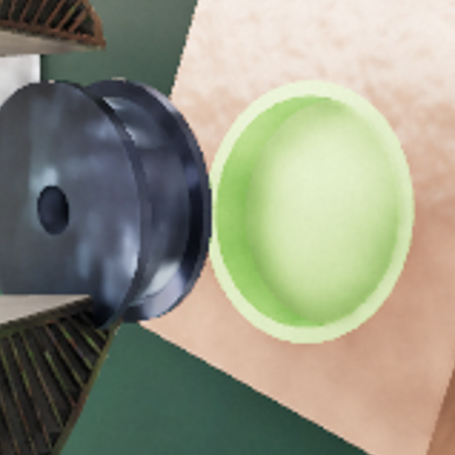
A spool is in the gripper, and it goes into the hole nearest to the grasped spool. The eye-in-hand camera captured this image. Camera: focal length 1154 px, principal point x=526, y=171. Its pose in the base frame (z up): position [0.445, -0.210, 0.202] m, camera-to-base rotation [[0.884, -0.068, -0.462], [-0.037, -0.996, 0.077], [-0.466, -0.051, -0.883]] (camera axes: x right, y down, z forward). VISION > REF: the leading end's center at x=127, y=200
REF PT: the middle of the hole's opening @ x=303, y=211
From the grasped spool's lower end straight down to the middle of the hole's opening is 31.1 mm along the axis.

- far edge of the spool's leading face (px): x=50, y=197
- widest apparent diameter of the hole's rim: 232 px
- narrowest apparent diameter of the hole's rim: 184 px
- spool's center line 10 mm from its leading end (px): x=76, y=207
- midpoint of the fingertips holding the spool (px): x=51, y=207
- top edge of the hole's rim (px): x=308, y=95
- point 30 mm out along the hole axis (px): x=186, y=207
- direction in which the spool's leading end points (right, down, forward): [0.53, -0.08, 0.85]
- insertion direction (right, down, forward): [0.47, 0.05, 0.88]
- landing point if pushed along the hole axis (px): x=252, y=205
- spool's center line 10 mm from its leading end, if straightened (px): x=78, y=198

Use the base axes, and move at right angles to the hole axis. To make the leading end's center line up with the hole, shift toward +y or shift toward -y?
-y

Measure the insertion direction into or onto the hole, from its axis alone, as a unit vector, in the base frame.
[0.00, 0.00, -1.00]

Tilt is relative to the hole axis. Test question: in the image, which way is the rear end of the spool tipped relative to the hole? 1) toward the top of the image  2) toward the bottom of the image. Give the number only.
2

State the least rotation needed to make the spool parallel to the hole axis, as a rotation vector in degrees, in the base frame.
[-7, 5, 0]

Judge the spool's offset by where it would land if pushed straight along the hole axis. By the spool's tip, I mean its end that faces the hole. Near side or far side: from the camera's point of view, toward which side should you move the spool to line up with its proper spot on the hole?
Near side

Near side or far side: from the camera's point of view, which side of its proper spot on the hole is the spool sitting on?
Far side

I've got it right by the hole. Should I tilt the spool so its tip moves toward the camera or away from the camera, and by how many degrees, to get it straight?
Tip away from the camera, 4°

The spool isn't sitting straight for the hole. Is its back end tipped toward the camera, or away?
Away
